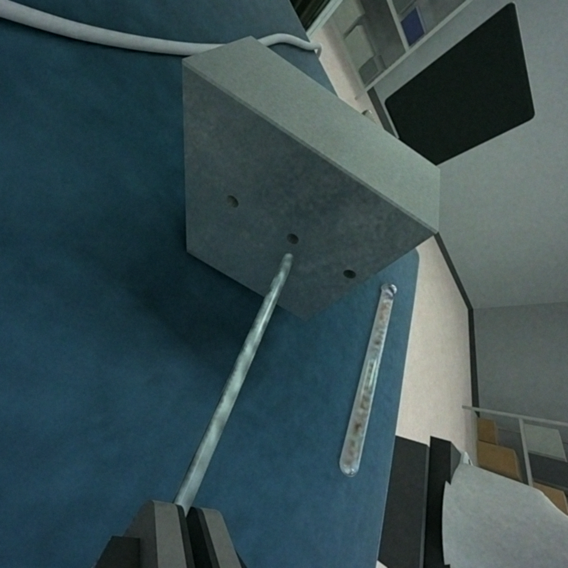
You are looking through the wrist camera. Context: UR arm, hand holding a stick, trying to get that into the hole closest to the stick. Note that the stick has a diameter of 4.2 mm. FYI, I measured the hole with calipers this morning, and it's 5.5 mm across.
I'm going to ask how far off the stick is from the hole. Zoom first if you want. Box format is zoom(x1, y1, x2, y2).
zoom(220, 230, 330, 340)
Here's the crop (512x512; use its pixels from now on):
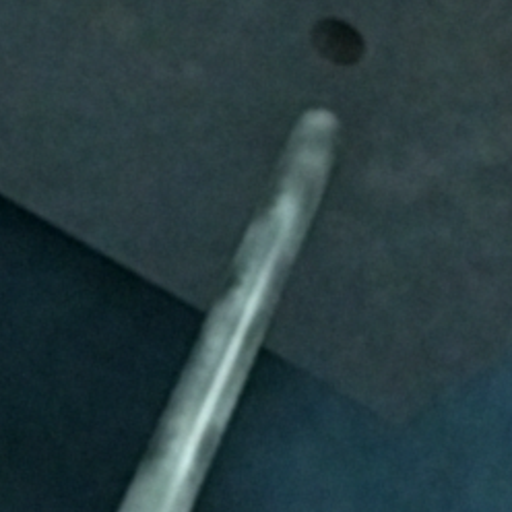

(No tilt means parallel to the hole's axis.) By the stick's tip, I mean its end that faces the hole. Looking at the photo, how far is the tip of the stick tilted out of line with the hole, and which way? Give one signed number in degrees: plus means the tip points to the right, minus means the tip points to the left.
-4°

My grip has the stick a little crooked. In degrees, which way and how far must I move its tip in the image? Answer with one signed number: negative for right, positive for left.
-4°

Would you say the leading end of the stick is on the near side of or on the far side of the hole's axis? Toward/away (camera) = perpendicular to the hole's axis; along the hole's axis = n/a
Far side

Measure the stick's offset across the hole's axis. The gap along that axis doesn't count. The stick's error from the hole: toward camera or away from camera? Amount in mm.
Away from camera, 1.4 mm.
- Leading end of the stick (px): (325, 121)
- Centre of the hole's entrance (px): (337, 42)
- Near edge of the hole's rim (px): (348, 22)
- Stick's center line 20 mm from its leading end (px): (243, 308)
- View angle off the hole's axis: 46 degrees
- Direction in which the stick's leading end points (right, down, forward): [0.33, -0.79, 0.52]
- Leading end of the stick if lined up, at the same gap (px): (305, 98)
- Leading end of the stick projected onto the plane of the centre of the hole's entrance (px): (355, 64)
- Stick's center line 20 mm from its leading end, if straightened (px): (228, 298)
